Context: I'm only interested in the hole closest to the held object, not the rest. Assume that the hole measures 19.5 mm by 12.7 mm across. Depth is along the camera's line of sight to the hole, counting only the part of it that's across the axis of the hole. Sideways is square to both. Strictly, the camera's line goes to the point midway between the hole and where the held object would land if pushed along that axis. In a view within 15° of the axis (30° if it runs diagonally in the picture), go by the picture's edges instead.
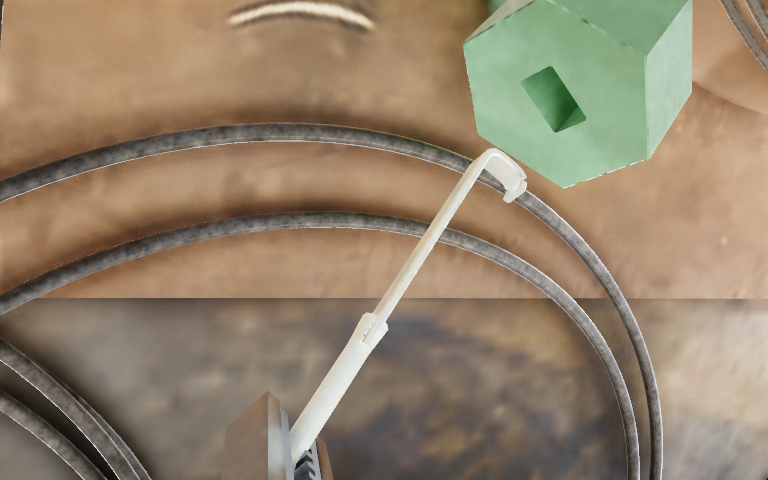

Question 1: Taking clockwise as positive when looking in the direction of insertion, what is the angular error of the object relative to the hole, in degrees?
-13°
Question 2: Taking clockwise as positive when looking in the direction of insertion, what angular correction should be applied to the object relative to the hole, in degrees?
13°
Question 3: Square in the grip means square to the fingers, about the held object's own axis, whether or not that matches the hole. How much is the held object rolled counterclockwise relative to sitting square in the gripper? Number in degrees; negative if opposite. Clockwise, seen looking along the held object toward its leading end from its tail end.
15
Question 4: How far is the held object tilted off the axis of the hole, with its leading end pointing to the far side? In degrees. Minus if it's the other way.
-3
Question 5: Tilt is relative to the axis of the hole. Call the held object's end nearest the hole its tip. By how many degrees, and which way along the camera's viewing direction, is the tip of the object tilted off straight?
3° toward the camera
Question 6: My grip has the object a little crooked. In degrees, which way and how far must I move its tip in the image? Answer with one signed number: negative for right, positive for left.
-6°
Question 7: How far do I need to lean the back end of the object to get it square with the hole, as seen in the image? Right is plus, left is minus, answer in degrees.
-6°
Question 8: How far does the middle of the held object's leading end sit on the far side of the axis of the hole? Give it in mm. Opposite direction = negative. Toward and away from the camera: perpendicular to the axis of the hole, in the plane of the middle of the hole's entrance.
2
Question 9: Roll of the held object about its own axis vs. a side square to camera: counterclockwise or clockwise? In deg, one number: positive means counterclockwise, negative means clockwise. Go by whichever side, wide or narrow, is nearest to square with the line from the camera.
-13
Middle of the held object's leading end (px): (504, 165)
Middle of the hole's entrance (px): (553, 100)
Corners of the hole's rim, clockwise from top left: (519, 81), (551, 65), (587, 119), (554, 133)
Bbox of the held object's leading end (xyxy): [479, 144, 529, 185]
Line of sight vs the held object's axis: 48°
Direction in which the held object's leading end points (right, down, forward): [0.48, -0.69, 0.55]
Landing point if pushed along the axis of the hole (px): (552, 106)
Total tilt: 7°
